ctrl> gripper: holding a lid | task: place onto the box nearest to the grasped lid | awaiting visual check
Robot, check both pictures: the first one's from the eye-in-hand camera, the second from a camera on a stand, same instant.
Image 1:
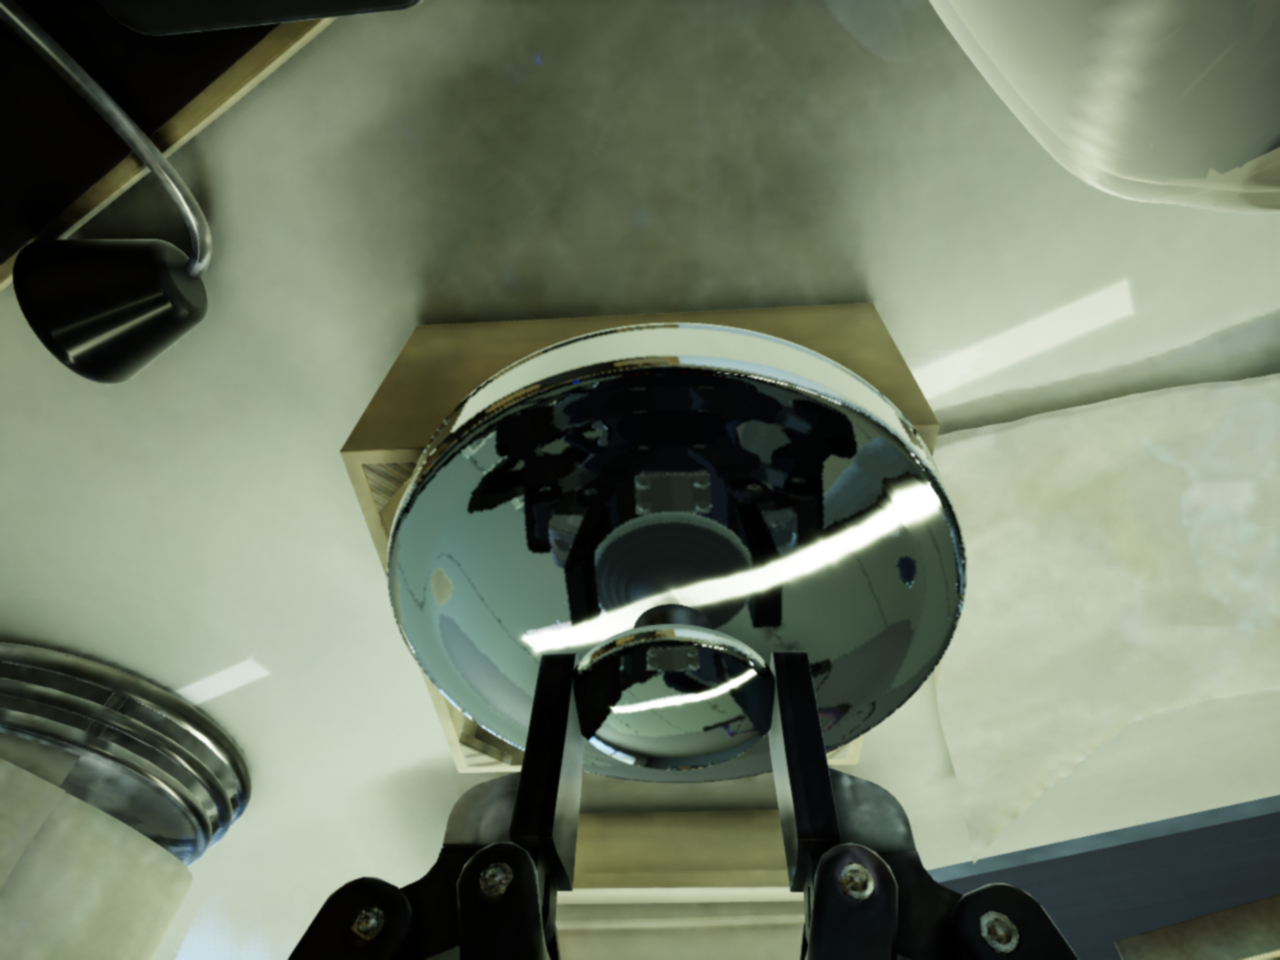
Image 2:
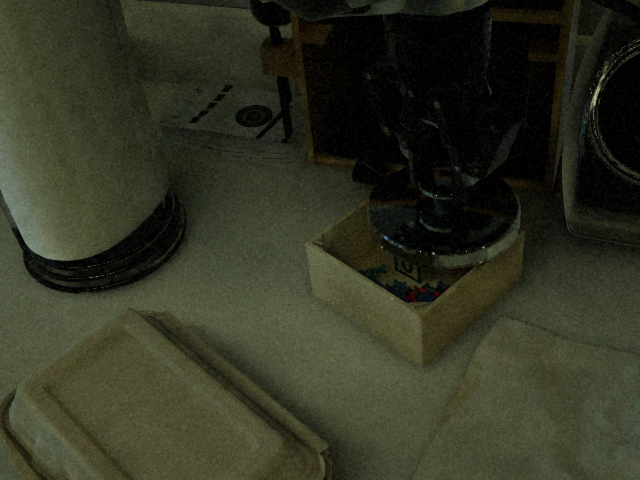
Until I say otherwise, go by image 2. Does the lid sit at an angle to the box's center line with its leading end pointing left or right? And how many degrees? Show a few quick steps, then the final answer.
Leading end at (442, 219)
30 mm back along its center line: (443, 190)
If it were straight, that would be at (442, 191)
The difference has a component of 0.9 px right
At about 1.22 px/mm, that's 0.9 / 1.22 = 0.7 mm
Its back end leans asin(0.7 / 30) = 1° that way, so its leading end points left
So: 1 degree left
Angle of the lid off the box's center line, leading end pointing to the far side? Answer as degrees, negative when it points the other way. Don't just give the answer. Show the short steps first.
Leading end at (442, 219)
30 mm back along its center line: (443, 190)
If it were straight, that would be at (442, 191)
The difference has a component of 1.2 px to the far side
At about 0.76 px/mm, that's 1.2 / 0.76 = 1.6 mm
Its back end leans asin(1.6 / 30) = 3° that way, so its leading end points to the near side
So: -3
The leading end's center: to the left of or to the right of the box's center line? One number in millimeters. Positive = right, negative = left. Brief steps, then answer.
Leading end at (442, 219), box at (414, 236)
Gap along the axis ≈ 4.1 mm
Pushed straight on, it lands at (442, 222)
Its miss has a component of 28.8 px right
Scale that way ≈ 1.19 px/mm
Offset = 28.8 / 1.19 = 24.2 mm
So: +24.2
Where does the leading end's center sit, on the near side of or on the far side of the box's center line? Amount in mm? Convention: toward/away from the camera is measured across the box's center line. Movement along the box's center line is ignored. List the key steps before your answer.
Image 2: leading end at (442, 219), box at (414, 236)
Image 1: leading end at (672, 572), box at (647, 638)
Let g be the gap along the axis, d the offset away from image 2's camera, and s the offset to the right in image 2
s ≈ 24.3 mm
In image 2 it looks 13.7 mm out along the axis: 0.74 g + 0.67 d - 0.02 s = 13.7
In image 1 it looks -15.5 mm out along the axis: 0.76 g - 0.46 d - 0.45 s = -15.5
Solving: g = 4.1 mm, d = 16.7 mm
So: 16.7 mm to the far side
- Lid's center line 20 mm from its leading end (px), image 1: (672, 634)
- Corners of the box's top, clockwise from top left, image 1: (330, 449), (942, 423), (864, 767), (458, 774)
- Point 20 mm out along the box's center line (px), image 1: (646, 701)
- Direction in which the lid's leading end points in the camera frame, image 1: [0.04, -0.56, 0.82]
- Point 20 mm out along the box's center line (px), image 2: (413, 218)
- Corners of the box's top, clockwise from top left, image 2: (304, 242), (406, 168), (525, 229), (422, 318)
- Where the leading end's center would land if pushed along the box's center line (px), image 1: (671, 561)
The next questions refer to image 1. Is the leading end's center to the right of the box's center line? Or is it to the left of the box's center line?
Right
